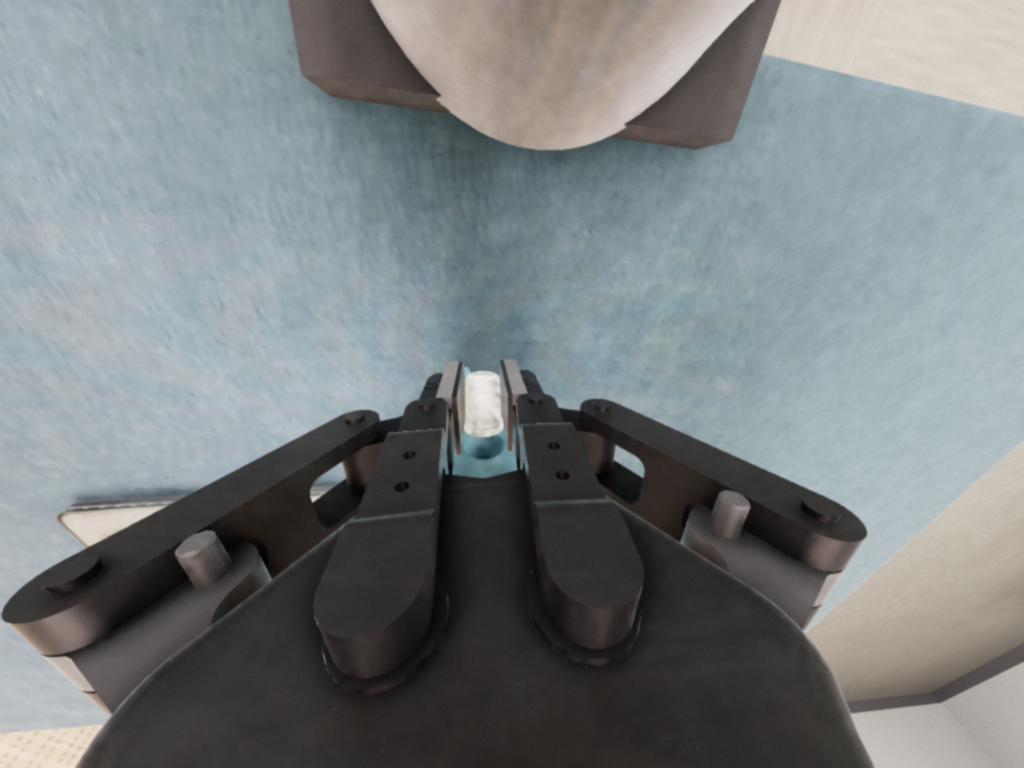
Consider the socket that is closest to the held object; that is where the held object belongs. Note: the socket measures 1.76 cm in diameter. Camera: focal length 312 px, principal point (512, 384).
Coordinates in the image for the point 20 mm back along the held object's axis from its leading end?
(482, 382)
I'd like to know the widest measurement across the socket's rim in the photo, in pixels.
41 px
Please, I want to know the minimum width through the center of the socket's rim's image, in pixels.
27 px
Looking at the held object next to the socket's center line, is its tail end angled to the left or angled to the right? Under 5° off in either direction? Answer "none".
none
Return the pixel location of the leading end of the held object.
(483, 427)
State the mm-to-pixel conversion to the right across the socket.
2.3
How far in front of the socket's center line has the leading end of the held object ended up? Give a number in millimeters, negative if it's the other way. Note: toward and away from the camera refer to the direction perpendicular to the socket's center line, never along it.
-0.2
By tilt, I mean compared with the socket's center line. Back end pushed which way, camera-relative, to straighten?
Toward the camera.
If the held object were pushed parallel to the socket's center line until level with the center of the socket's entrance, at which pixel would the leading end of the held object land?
(484, 444)
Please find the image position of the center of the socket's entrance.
(484, 445)
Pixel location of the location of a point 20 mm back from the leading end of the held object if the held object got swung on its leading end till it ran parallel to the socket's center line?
(482, 386)
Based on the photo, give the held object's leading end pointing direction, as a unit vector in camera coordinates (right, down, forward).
[-0.01, 0.94, 0.33]
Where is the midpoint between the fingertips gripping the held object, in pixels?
(482, 388)
